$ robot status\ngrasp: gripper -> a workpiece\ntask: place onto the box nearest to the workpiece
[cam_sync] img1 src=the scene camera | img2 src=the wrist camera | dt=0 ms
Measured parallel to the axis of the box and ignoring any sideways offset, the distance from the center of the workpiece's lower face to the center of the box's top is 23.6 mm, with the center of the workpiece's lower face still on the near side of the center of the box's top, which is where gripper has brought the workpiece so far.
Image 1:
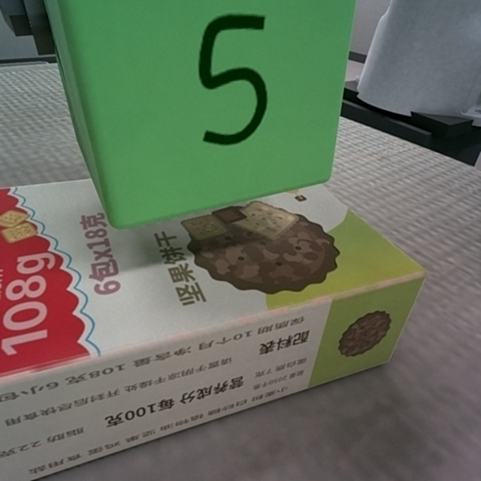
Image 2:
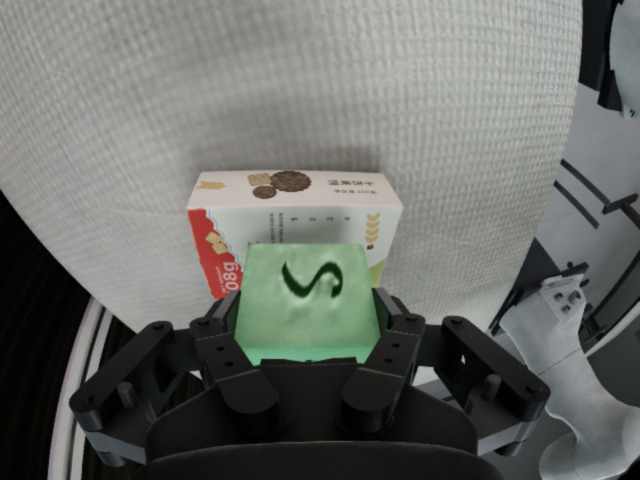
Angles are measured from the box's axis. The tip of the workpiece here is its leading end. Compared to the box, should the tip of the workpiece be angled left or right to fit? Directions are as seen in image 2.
Left.
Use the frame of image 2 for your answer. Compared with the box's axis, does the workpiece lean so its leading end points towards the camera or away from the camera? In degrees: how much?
away, 1°
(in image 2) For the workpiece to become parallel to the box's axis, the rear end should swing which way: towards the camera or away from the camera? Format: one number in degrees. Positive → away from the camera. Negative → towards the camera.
+1
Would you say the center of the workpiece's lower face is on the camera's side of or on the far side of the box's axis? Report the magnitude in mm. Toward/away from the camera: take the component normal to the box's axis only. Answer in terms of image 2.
camera's side, 5 mm
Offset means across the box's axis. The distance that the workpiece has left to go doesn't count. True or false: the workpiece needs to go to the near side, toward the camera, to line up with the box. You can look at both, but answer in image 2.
False
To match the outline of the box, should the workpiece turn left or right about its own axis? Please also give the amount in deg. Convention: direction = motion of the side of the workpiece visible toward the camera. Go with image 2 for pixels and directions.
right, 2°
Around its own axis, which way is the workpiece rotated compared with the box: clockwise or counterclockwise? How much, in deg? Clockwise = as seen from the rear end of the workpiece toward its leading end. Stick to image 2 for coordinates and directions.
counterclockwise, 2°
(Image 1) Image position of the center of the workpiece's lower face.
(193, 161)
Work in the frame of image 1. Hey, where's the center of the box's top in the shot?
(184, 227)
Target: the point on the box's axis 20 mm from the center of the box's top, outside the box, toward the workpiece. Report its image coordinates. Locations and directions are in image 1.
(183, 179)
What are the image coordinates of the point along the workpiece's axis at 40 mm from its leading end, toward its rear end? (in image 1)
(184, 39)
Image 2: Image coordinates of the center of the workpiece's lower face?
(306, 278)
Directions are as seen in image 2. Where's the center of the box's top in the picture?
(296, 259)
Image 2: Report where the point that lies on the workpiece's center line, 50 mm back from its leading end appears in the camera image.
(308, 343)
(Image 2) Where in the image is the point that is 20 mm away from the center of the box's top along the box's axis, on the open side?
(298, 280)
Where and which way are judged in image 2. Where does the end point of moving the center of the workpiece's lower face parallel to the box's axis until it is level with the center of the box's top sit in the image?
(303, 254)
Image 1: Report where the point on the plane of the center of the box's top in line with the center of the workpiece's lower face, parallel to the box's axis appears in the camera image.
(193, 217)
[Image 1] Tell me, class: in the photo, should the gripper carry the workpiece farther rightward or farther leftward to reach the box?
It should carry it farther leftward.
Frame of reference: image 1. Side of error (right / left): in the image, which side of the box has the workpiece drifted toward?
Right
